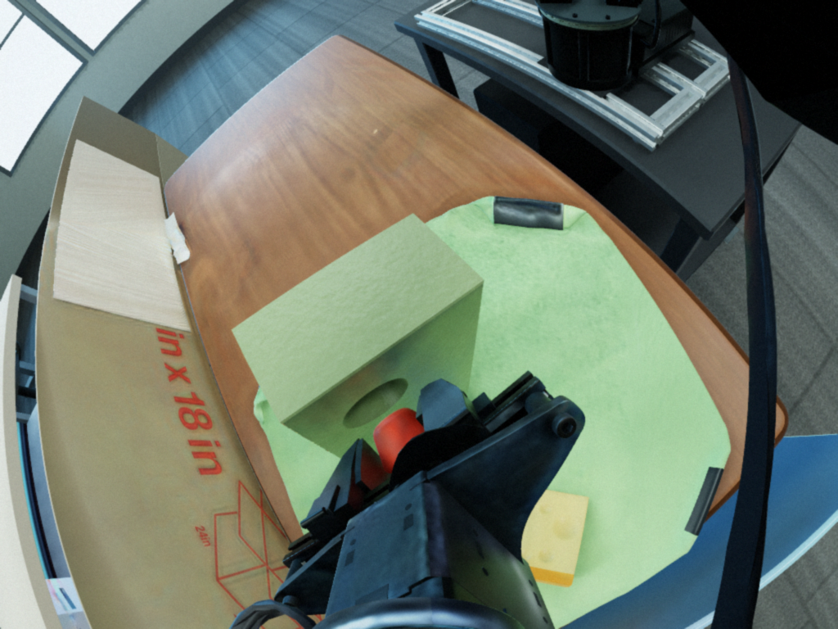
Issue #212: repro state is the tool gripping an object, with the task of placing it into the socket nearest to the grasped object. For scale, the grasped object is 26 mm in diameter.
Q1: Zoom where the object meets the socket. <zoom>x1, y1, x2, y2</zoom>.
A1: <zoom>310, 300, 460, 450</zoom>
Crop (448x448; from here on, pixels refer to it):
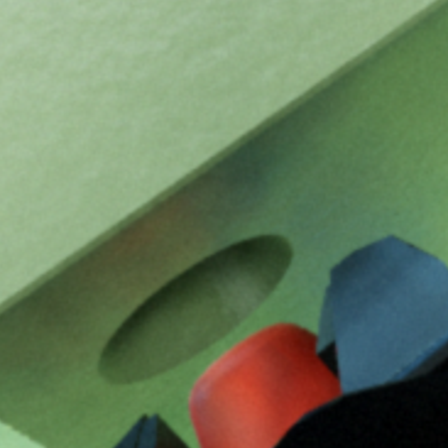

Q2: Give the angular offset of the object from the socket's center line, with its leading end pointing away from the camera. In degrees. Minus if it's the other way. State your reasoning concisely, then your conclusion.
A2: If it were straight, the object would be seen about 74° from end-on
It's seen about 87° from end-on
Its back end leans 87 - 74 = 13° away from the camera, so its leading end points toward the camera
Final answer: -13

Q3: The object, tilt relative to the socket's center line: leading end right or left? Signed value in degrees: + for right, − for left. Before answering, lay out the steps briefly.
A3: Leading end at [229, 350]
10 mm back along its center line: [280, 413]
If it were straight, that would be at [277, 413]
The difference has a component of 2.1 px right
At about 8.17 px/mm, that's 2.1 / 8.17 = 0.3 mm
Its back end leans asin(0.3 / 10) = 2° that way, so its leading end points left
Final answer: -2

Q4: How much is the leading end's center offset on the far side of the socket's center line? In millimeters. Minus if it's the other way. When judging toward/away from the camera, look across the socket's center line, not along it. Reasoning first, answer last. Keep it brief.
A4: Leading end at [229, 350], socket at [197, 312]
Gap along the axis ≈ 9.7 mm
Pushed straight in, it lands at [186, 290]
Its miss has a component of 24.5 px toward the camera
Scale that way ≈ 2.55 px/mm
Offset = 24.5 / 2.55 = 9.6 mm
Final answer: -9.6

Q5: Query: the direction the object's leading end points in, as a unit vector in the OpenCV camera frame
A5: [-0.62, -0.76, 0.20]

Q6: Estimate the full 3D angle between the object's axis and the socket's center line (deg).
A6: 14°
